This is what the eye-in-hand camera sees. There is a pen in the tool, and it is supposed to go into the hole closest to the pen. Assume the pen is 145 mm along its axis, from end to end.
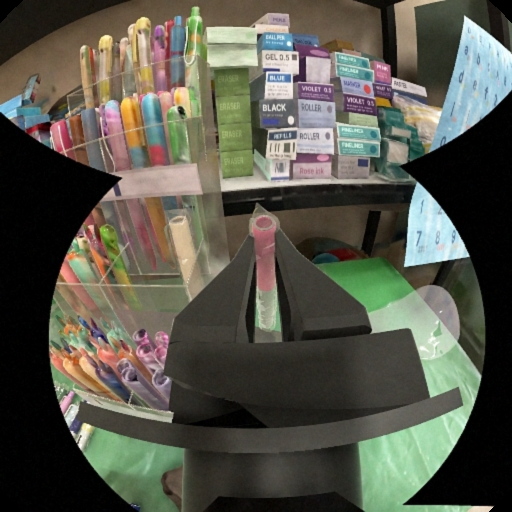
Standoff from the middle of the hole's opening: 24.2 mm
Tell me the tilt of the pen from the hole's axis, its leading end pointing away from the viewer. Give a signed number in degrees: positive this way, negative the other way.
17
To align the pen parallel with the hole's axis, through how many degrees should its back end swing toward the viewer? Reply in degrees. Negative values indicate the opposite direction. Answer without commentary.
-17
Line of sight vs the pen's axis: 21°
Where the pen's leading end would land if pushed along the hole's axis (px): (267, 338)
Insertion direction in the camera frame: [0.05, 0.81, 0.58]
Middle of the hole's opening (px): (267, 340)
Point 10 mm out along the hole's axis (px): (267, 335)
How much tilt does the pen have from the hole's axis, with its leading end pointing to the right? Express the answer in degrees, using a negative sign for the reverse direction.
0
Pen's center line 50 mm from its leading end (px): (266, 302)
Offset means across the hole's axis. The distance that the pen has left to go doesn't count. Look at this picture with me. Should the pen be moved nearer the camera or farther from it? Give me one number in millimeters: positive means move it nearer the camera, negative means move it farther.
+3.0 mm
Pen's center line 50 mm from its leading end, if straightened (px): (266, 287)
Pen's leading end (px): (267, 324)
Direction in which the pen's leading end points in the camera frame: [0.05, 0.61, 0.79]
